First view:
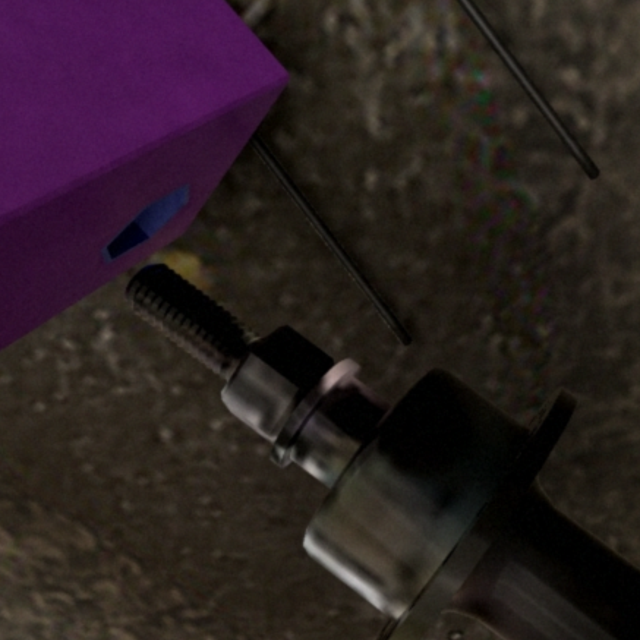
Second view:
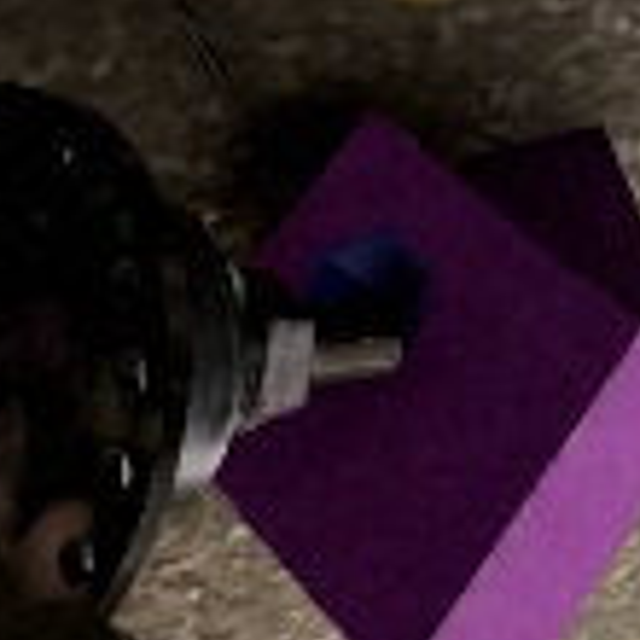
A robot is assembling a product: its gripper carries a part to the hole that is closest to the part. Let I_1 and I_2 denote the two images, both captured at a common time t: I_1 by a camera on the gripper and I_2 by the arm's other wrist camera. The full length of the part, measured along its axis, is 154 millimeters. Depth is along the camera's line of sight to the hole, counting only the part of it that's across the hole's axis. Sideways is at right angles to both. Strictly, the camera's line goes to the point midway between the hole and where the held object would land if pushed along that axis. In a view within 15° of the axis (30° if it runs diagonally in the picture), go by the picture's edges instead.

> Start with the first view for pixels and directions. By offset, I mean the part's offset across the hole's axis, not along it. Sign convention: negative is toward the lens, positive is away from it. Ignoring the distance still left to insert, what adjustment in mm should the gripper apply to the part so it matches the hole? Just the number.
5.5
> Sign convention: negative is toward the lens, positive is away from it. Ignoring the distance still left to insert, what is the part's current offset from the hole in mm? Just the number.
-5.5
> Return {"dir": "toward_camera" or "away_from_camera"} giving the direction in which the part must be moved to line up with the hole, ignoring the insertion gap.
{"dir": "away_from_camera"}
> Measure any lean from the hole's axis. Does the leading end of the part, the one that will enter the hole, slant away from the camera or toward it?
away
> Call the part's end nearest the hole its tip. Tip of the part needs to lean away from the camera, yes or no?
No
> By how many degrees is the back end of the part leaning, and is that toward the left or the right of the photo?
9°, toward the right.
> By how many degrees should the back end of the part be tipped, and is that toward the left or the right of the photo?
9°, toward the left.
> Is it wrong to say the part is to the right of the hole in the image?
Yes
